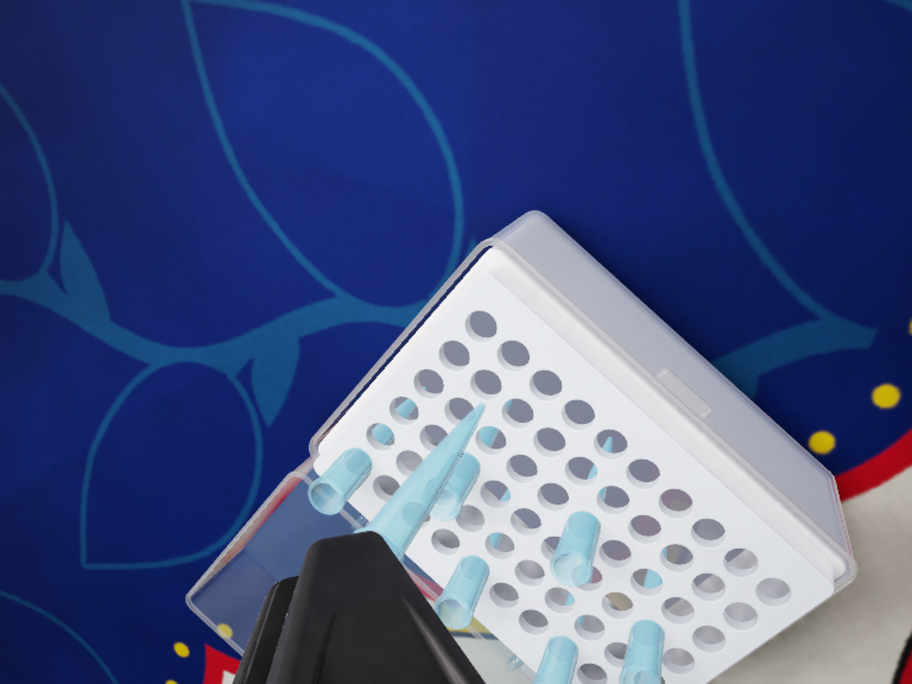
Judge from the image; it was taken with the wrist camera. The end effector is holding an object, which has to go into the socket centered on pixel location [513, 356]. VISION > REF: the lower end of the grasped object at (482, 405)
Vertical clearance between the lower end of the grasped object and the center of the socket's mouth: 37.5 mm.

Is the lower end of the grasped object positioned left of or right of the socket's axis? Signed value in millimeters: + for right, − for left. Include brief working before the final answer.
Leading end at (482, 405), socket at (513, 356)
Gap along the axis ≈ 37.5 mm
Pushed straight in, it lands at (525, 345)
Its miss has a component of 12.0 px right
Scale that way ≈ 4.12 px/mm
Offset = 12.0 / 4.12 = 2.9 mm
=> 2.9
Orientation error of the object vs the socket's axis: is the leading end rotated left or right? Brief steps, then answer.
Leading end at (482, 405)
30 mm back along its center line: (429, 479)
If it were straight, that would be at (434, 472)
The difference has a component of 5.1 px left
At about 5.62 px/mm, that's 5.1 / 5.62 = 0.9 mm
Its back end leans asin(0.9 / 30) = 2° that way, so its leading end points right
=> Right
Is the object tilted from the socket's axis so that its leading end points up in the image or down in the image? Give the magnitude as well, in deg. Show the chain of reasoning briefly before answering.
Leading end at (482, 405)
30 mm back along its center line: (429, 479)
If it were straight, that would be at (434, 472)
The difference has a component of 7.3 px down in the image
At about 5.25 px/mm, that's 7.3 / 5.25 = 1.4 mm
Its back end leans asin(1.4 / 30) = 3° that way, so its leading end points up in the image
=> 3 degrees up
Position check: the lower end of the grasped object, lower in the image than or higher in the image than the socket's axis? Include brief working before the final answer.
Leading end at (482, 405), socket at (513, 356)
Gap along the axis ≈ 37.5 mm
Pushed straight in, it lands at (525, 345)
Its miss has a component of 12.1 px up in the image
Scale that way ≈ 3.96 px/mm
Offset = 12.1 / 3.96 = 3.1 mm
=> Higher
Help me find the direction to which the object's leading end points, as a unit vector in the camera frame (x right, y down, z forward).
[0.33, -0.36, 0.88]
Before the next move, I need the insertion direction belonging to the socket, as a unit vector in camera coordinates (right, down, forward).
[0.30, -0.32, 0.90]
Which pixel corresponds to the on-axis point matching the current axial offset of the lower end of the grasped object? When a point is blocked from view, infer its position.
(468, 418)
